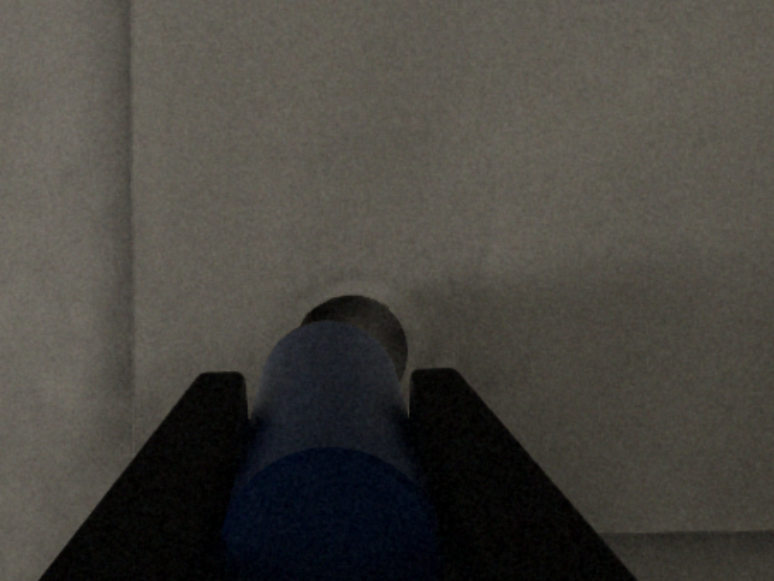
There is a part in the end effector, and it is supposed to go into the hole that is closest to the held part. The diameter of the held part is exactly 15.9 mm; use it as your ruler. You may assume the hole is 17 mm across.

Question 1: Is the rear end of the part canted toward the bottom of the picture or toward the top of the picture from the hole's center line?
Down
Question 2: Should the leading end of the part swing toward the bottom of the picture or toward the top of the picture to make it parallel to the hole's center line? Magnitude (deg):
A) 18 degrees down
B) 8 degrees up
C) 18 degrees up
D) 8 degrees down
D
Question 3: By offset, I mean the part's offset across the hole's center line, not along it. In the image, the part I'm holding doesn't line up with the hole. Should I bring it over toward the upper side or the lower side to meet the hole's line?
upper
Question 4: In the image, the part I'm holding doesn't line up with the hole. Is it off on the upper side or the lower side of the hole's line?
lower
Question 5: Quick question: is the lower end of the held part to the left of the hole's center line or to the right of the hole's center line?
Left
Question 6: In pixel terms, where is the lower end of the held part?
x=329, y=387
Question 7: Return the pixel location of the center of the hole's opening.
x=352, y=357
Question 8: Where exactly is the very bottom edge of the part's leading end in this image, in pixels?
x=329, y=456
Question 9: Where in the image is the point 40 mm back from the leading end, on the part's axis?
x=330, y=514
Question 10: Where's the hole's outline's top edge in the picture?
x=352, y=295
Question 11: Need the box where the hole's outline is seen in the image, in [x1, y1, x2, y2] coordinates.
[291, 295, 415, 421]
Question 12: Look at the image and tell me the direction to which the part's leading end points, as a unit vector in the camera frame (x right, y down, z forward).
[0.04, -0.02, 1.00]
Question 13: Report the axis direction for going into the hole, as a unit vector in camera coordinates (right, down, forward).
[0.04, 0.12, 0.99]
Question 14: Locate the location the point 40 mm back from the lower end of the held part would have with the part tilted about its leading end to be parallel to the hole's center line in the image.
x=328, y=438
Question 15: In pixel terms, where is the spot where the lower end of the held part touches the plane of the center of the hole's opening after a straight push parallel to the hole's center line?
x=329, y=369
